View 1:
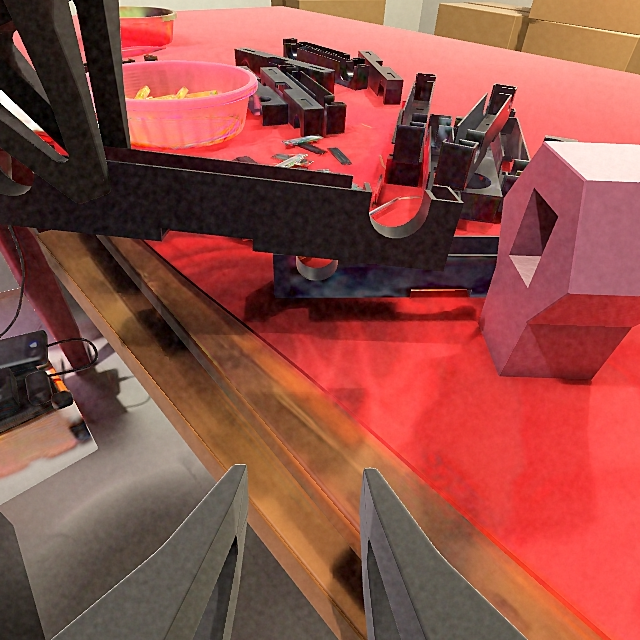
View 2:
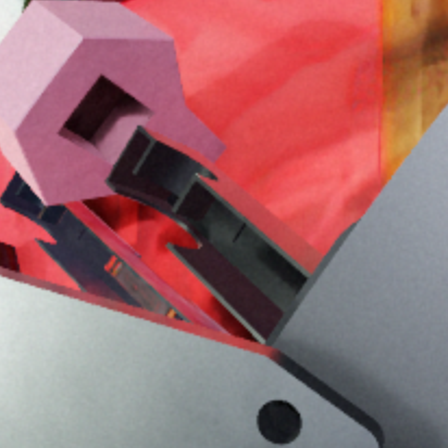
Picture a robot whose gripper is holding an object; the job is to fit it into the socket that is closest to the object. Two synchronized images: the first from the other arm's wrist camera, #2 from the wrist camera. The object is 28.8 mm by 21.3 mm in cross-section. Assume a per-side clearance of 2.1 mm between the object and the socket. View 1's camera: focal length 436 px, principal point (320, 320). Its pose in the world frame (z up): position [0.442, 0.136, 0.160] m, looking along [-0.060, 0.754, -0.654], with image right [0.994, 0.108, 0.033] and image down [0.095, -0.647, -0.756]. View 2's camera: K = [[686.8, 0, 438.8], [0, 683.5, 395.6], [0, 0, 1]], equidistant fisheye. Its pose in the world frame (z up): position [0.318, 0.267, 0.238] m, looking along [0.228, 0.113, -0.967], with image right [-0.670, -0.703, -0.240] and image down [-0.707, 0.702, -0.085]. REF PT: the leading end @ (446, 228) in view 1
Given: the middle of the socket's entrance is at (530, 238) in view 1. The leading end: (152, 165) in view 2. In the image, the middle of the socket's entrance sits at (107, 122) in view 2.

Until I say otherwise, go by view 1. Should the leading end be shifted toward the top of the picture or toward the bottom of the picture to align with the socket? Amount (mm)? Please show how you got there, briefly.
Leading end at (446, 228), socket at (530, 238)
Gap along the axis ≈ 35.8 mm
Pushed straight in, it lands at (532, 232)
Its miss has a component of 5.9 px toward the top of the picture
Scale that way ≈ 2.47 px/mm
Offset = 5.9 / 2.47 = 2.4 mm
So: 2.4 mm down
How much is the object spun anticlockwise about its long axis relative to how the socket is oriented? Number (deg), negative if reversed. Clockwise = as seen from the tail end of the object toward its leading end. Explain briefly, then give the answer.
Across its leading end, its midline runs from (437, 260) to (456, 194)
Matched to the socket, that would run from (436, 258) to (457, 196)
So it's rolled about 8° anticlockwise
So: 8
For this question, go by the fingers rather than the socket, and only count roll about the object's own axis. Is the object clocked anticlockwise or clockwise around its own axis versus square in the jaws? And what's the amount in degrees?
1° anticlockwise
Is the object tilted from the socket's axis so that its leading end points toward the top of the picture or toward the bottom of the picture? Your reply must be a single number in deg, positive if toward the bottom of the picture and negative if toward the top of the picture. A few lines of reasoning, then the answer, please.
Leading end at (446, 228)
50 mm back along its center line: (326, 215)
If it were straight, that would be at (325, 224)
The difference has a component of 8.9 px toward the top of the picture
At about 2.51 px/mm, that's 8.9 / 2.51 = 3.5 mm
Its tail end leans asin(3.5 / 50) = 4° that way, so its leading end points toward the bottom of the picture
So: 4
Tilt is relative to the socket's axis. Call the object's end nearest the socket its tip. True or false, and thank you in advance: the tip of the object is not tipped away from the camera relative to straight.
False
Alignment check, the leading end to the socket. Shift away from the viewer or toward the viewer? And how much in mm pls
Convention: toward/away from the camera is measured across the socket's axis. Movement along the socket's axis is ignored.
0.7 mm away
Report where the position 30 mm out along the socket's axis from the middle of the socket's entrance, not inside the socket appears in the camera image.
(459, 235)
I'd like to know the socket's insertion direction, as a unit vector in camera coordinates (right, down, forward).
[1.00, 0.04, 0.01]
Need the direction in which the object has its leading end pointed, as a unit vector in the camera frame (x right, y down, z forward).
[0.99, 0.10, 0.07]
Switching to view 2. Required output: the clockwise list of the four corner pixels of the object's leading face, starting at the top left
(138, 124), (198, 151), (166, 203), (104, 182)
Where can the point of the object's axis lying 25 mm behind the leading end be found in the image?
(190, 200)
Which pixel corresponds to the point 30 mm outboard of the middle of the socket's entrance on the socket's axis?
(148, 159)
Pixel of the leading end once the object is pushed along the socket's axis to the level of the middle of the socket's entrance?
(102, 120)
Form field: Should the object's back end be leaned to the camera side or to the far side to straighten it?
The back end should be leaned 5° to the far side.
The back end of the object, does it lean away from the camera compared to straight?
No
